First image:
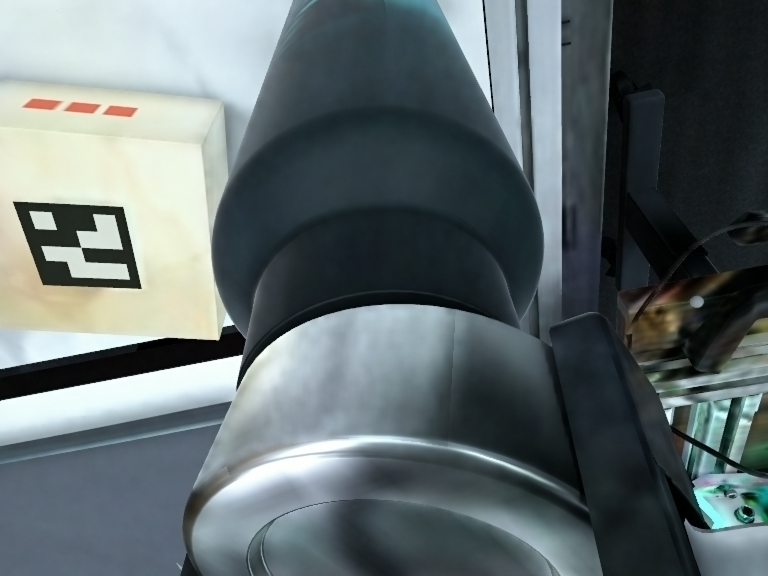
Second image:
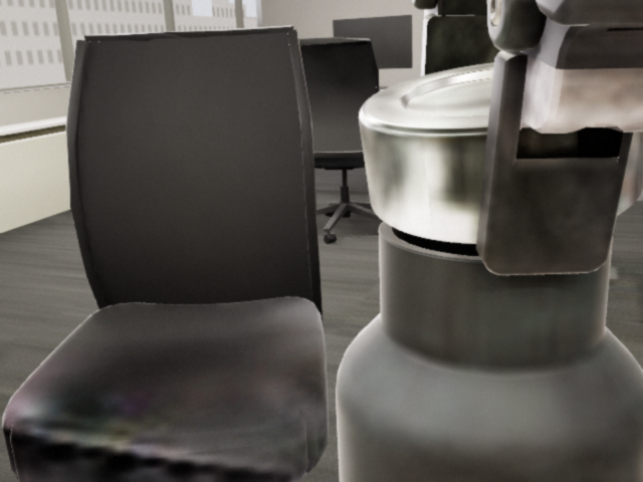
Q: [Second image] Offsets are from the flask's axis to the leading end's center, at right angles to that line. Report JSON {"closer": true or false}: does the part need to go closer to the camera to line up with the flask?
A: {"closer": true}
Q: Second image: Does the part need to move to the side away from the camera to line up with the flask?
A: No
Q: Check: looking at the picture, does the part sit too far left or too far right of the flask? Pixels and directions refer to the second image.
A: Too far right
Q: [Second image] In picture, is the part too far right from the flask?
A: Yes
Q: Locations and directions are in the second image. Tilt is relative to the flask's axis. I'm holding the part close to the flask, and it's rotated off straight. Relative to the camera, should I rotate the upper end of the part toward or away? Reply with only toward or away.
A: away
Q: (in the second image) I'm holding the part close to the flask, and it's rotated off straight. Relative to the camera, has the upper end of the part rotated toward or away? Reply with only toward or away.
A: toward
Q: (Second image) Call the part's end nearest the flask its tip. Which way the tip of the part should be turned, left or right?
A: It should be turned to the left.
